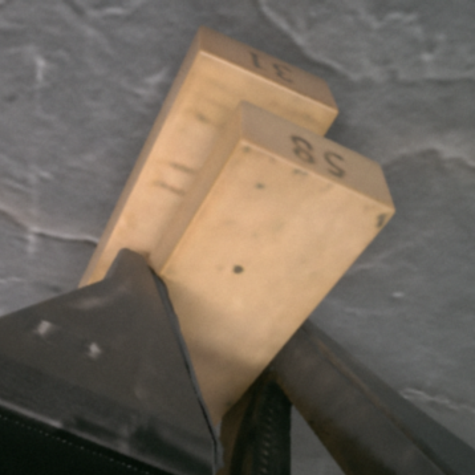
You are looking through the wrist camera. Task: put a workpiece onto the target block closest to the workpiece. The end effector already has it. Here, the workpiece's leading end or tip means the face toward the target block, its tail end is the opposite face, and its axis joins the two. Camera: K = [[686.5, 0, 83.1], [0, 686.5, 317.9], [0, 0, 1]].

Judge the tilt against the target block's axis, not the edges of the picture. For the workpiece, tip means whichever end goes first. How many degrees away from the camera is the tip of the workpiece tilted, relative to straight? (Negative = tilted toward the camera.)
-2°
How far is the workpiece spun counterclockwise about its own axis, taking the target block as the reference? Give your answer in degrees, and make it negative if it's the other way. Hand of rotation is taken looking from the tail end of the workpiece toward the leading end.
-1
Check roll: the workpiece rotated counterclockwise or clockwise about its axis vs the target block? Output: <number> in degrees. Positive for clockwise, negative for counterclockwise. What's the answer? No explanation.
1
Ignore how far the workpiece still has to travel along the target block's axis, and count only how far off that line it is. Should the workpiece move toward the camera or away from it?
toward
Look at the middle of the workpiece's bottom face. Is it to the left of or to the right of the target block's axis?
Right
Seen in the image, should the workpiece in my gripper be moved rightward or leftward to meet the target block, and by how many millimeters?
Leftward, 5.4 mm
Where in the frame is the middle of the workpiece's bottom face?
[195, 302]
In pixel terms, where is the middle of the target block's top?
[169, 262]
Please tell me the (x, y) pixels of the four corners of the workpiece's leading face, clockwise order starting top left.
[240, 96], [381, 162], [165, 439], [65, 400]
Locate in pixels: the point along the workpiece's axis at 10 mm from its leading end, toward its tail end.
[194, 337]
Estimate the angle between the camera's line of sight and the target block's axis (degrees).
33
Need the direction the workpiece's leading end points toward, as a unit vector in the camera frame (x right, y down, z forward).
[0.16, -0.63, 0.76]
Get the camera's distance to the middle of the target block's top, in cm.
13.2 cm
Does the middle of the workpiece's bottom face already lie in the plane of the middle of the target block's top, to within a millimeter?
No
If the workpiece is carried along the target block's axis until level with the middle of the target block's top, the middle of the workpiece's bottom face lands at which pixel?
[196, 283]
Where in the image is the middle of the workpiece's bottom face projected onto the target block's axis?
[167, 280]
